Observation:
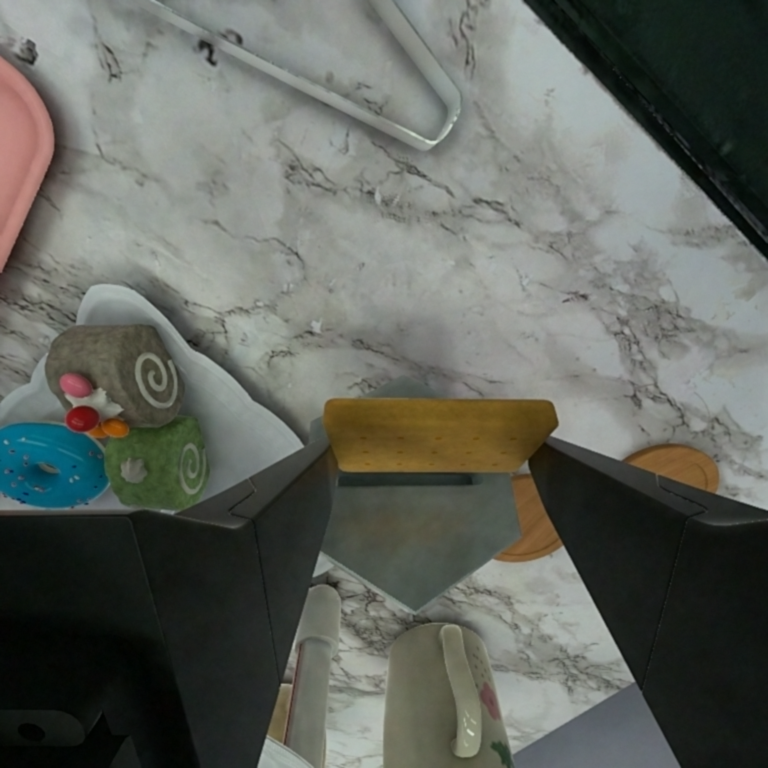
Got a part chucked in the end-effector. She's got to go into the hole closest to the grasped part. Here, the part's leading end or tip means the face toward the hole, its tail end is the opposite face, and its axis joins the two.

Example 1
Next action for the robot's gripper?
Move the part 5.2 mm to the left and 2.5 mm further from the camera. Then slide it straight in.
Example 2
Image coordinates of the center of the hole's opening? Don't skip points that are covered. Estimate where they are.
(408, 474)
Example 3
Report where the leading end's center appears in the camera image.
(427, 462)
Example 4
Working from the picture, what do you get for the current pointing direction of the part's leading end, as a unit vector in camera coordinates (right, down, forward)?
[-0.01, 0.53, 0.85]
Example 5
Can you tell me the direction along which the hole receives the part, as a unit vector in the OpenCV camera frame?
[-0.02, 0.51, 0.86]
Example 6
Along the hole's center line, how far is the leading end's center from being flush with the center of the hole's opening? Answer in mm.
27.4 mm
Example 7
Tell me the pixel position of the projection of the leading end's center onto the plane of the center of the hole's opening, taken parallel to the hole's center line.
(419, 485)
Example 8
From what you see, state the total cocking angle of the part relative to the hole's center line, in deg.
1.4°
